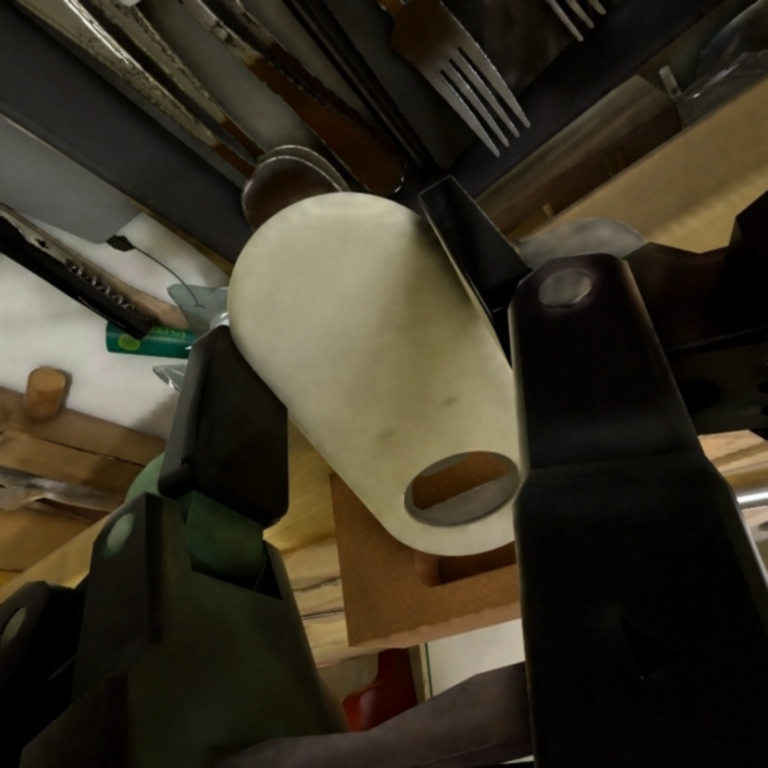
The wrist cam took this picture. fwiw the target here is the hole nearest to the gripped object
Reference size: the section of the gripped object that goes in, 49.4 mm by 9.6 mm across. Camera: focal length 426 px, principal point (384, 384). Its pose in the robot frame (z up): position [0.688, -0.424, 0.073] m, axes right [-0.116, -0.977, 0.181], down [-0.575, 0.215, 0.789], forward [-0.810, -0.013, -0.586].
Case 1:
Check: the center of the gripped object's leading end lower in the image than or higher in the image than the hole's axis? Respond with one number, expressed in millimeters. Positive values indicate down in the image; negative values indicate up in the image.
0
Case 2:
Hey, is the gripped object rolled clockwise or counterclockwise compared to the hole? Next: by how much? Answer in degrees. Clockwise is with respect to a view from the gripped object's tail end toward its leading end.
3° counterclockwise
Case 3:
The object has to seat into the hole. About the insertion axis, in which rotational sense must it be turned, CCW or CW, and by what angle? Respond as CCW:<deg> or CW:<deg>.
CW:3
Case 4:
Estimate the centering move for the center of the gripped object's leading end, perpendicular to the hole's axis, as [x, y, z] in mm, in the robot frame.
[-0.1, 0.2, -0.1]
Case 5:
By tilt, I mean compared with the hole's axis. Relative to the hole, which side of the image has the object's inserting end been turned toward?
Right
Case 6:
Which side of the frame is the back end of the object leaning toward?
Left
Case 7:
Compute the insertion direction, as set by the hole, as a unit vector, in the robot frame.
[-0.96, -0.28, 0.00]
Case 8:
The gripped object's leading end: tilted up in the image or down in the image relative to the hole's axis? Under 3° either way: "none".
down
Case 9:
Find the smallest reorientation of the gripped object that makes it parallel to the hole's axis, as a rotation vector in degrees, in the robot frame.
[7, -24, -5]
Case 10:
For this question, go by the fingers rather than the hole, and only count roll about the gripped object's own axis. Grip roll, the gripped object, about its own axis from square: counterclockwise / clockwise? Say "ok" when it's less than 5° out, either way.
ok
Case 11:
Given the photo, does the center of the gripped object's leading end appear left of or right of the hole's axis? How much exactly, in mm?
0 mm
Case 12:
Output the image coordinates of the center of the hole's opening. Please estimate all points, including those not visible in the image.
(498, 540)
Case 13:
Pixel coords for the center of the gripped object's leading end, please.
(498, 539)
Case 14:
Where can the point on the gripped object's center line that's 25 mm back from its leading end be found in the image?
(461, 485)
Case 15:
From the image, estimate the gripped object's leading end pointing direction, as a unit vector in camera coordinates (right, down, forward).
[0.51, 0.74, 0.44]
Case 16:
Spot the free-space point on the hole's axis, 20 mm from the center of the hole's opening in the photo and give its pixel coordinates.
(484, 525)
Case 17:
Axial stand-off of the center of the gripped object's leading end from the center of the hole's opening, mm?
Unclear from nearly end-on: about 0 to 13 mm. A look from the side would help.
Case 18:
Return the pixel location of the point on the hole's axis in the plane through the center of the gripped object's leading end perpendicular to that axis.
(497, 539)
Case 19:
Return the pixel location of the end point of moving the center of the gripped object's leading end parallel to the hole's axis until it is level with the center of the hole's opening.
(499, 540)
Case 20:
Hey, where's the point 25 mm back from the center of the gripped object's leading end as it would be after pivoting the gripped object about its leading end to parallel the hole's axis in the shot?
(480, 518)
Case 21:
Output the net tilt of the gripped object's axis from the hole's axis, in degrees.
25
